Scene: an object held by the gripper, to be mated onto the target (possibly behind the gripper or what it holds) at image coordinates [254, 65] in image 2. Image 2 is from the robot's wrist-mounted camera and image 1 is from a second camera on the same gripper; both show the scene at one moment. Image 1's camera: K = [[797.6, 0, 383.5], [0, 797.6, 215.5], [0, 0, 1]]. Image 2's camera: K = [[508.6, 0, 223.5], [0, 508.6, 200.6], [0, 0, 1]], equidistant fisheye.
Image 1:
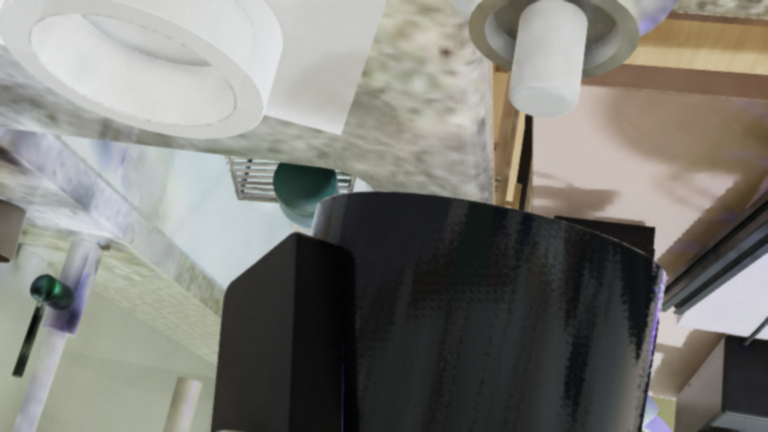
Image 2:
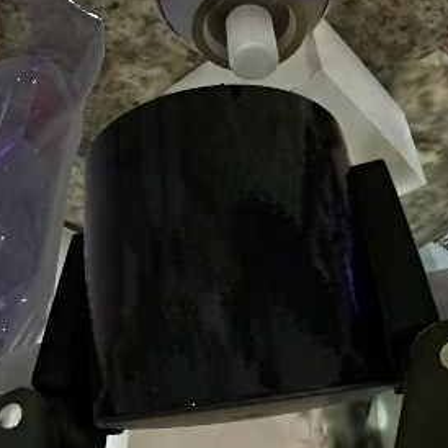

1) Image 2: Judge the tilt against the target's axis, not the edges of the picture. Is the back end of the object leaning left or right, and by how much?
Right, 5°

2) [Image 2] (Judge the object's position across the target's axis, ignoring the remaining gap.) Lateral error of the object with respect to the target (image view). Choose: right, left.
Left

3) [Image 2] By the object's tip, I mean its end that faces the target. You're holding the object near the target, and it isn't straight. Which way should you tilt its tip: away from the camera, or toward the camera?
away

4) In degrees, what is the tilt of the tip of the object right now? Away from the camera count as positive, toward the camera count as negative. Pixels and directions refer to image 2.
-6°

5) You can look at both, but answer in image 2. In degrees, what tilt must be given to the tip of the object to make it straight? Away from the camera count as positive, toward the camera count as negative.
+6°
